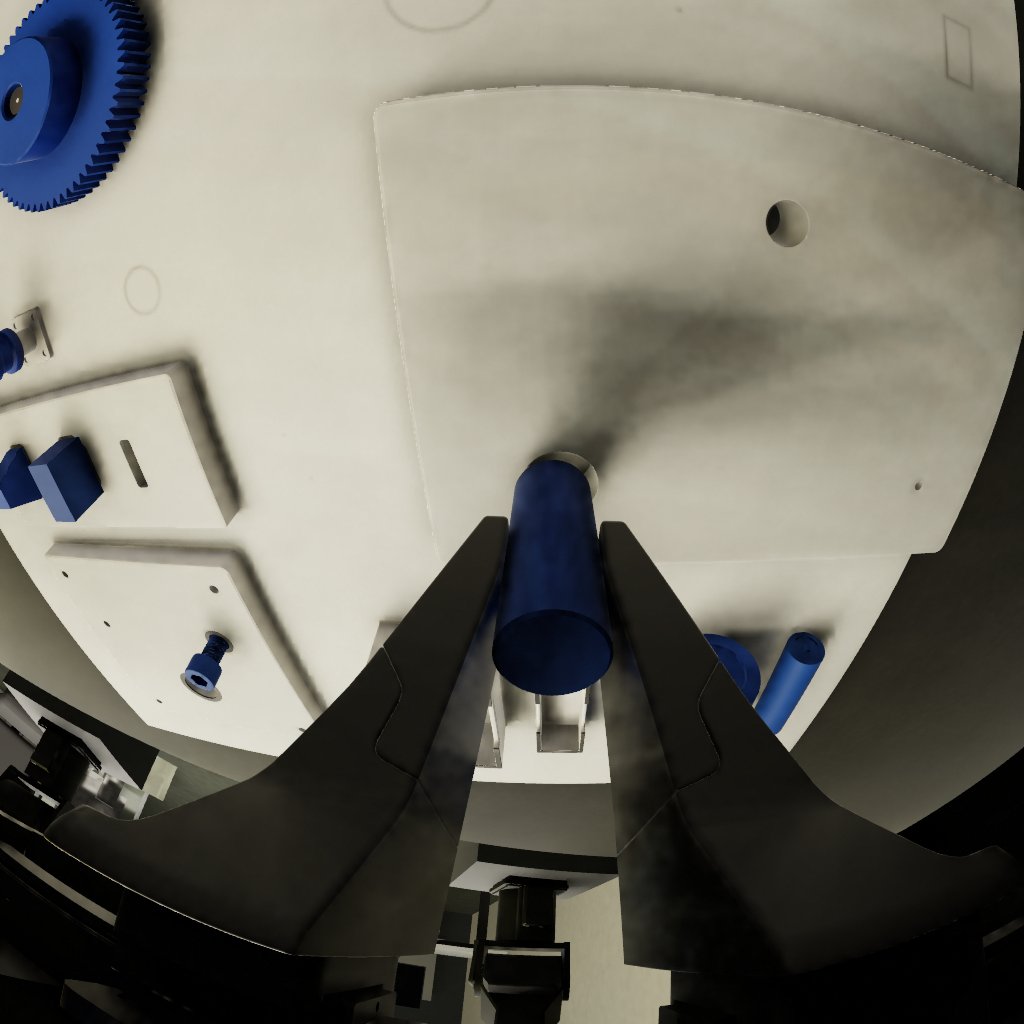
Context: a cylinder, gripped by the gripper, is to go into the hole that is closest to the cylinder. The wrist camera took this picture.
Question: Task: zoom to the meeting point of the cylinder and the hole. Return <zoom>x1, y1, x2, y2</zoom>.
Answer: <zoom>330, 330, 700, 700</zoom>
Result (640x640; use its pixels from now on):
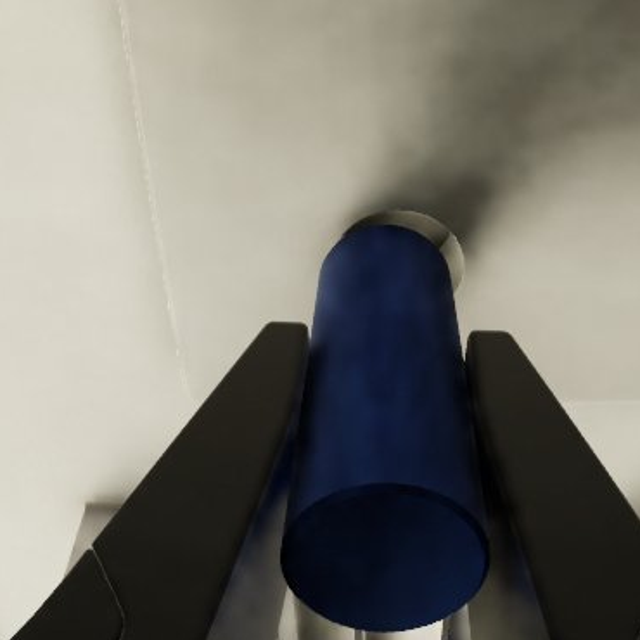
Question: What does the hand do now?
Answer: Swing the cylinder's back end 8.0° to the far side, pivoting on its leading end. Shift the cylinder 1.7 mm right. Then guide it straight in.
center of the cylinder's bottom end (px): (384, 284)
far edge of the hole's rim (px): (398, 321)
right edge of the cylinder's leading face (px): (450, 283)
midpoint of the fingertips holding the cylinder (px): (373, 362)
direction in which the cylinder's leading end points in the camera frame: [0.07, -0.48, 0.88]
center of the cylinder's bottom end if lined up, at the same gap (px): (398, 286)
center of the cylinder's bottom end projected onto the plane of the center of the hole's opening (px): (384, 265)
